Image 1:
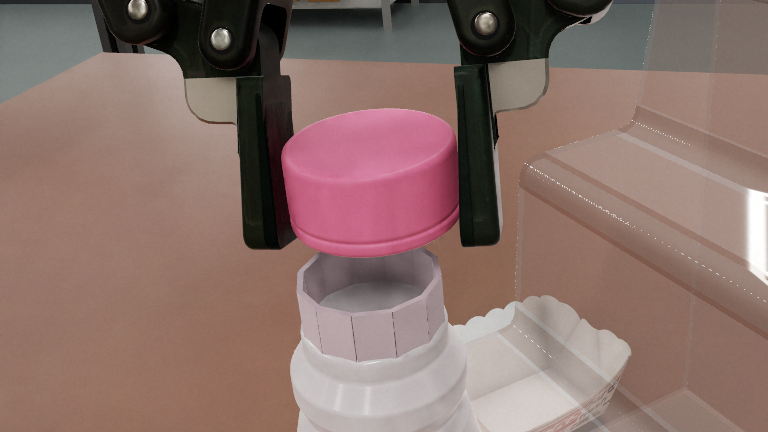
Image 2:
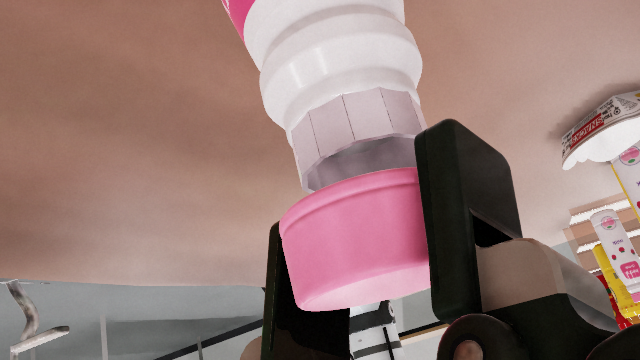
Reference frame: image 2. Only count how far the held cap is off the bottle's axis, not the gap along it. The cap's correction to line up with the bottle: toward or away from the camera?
Away
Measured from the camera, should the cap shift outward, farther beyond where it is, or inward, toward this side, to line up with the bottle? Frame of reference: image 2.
Outward
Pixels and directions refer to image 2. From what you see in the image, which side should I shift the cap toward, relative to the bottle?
The right
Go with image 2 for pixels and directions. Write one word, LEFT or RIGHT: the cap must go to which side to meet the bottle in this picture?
RIGHT
